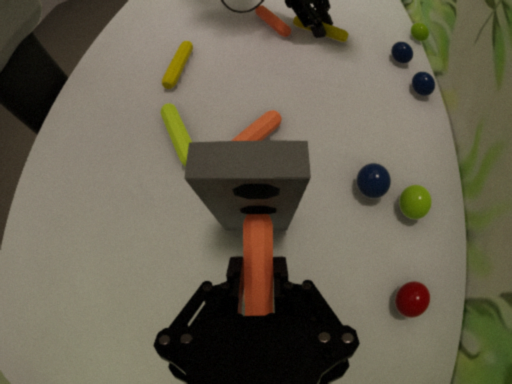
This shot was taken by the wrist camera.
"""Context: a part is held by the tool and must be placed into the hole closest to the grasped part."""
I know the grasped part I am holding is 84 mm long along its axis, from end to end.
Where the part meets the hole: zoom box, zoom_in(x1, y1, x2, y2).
zoom_in(190, 180, 360, 350)
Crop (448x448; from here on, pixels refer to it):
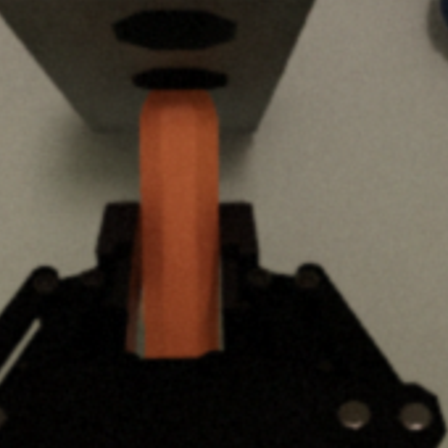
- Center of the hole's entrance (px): [179, 80]
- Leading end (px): [178, 90]
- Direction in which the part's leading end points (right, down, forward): [-0.01, -1.00, 0.09]
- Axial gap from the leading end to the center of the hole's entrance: 2 mm
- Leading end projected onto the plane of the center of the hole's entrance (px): [178, 83]

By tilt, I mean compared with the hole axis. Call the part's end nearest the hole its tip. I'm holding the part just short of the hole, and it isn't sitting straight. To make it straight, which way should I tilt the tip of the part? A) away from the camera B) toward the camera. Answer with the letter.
A

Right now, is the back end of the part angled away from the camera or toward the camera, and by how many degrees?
Away from the camera, 14 degrees

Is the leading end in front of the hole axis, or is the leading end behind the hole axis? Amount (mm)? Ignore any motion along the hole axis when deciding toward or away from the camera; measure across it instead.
Hard to tell from this view: probably between 4 mm in front and 7 mm behind. A closer look or another angle would help.

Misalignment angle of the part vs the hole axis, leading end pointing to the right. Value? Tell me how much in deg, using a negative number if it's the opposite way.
-1
